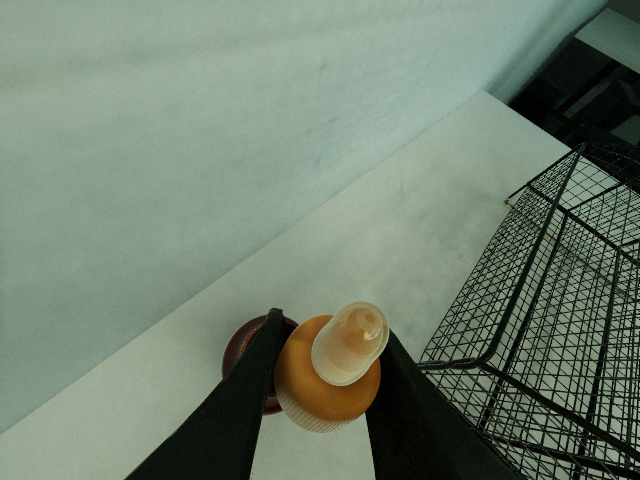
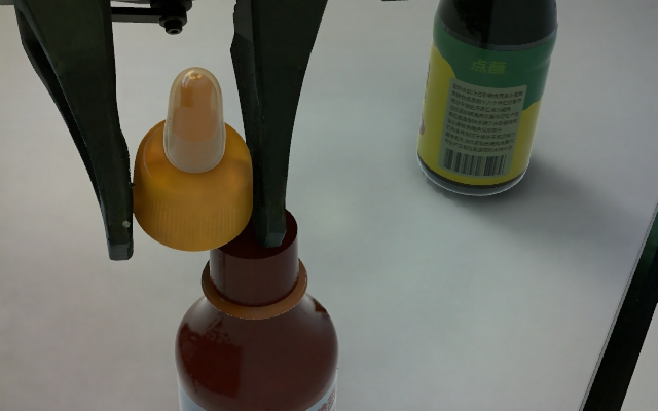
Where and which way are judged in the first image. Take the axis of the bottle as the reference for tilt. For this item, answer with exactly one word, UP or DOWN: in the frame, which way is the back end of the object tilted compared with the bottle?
UP

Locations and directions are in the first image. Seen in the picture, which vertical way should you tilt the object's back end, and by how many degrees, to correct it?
Down, 14°

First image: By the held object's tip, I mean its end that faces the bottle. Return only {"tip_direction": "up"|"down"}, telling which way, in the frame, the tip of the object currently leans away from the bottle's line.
{"tip_direction": "down"}

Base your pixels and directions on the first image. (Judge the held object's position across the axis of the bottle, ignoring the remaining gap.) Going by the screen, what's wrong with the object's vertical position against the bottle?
It's low

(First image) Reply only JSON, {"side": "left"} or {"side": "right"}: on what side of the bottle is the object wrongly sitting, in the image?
{"side": "right"}

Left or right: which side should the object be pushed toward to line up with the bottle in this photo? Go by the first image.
left

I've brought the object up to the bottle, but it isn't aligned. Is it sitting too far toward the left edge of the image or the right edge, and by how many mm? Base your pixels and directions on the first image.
The right edge, 15.2 mm
